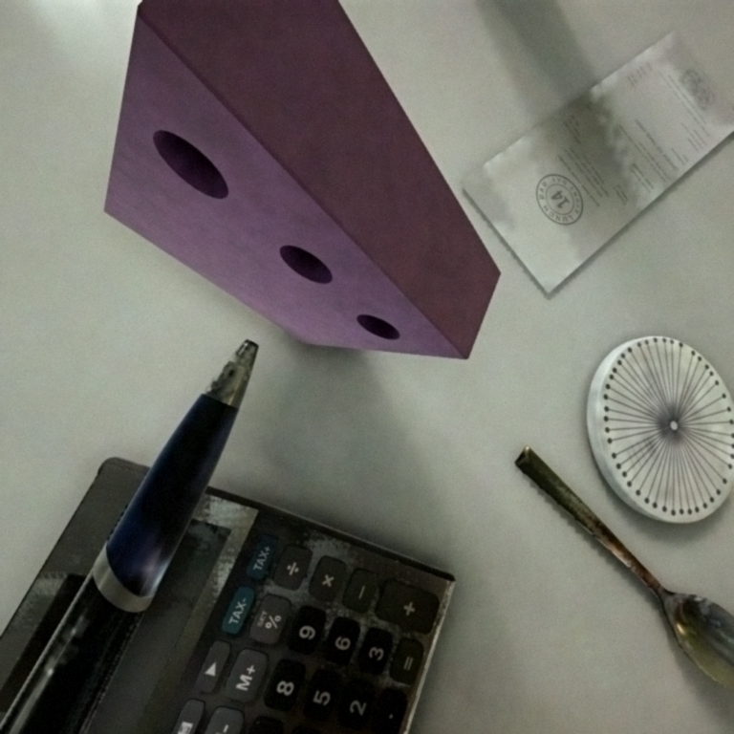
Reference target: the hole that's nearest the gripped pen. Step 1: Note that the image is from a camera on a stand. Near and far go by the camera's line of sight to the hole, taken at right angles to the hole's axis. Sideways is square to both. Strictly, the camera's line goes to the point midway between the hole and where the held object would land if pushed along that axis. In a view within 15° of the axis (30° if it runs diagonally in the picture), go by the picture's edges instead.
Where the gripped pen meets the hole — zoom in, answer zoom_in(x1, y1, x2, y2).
zoom_in(110, 160, 390, 440)
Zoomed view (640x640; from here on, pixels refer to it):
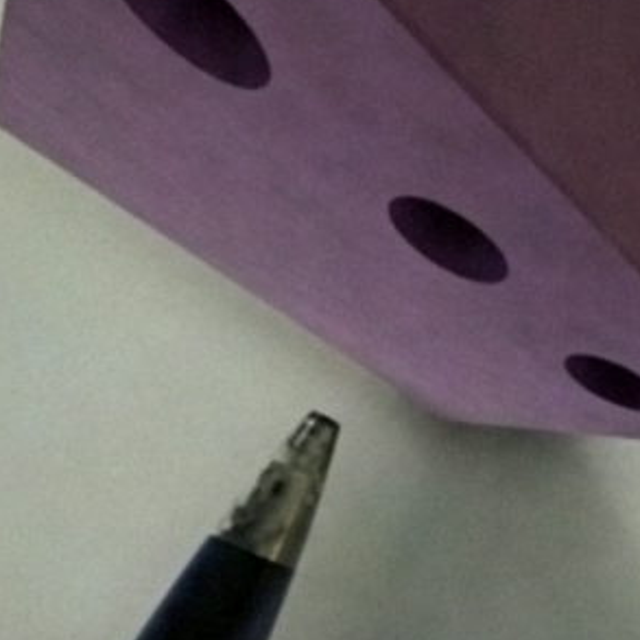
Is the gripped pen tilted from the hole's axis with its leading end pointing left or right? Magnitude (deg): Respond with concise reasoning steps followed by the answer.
Leading end at x=325, y=418
10 mm back along its center line: x=276, y=509
If it were straight, that would be at x=274, y=508
The difference has a component of 2.0 px right
At about 11.05 px/mm, that's 2.0 / 11.05 = 0.2 mm
Its rear end leans asin(0.2 / 10) = 1° that way, so its leading end points left
Answer: 1° left
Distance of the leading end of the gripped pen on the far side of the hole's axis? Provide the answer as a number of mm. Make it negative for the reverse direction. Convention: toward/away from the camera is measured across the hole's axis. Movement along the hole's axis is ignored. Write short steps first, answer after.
Leading end at x=325, y=418, hole at x=448, y=242
Gap along the axis ≈ 21.1 mm
Pushed straight in, it lands at x=422, y=245
Its miss has a component of 16.5 px away from the camera
Scale that way ≈ 3.86 px/mm
Offset = 16.5 / 3.86 = 4.3 mm
Answer: 4.3
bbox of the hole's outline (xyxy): [388, 195, 508, 283]
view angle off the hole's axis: 66°
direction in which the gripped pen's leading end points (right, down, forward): [0.39, -0.89, 0.24]
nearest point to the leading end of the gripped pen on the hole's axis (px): x=348, y=423
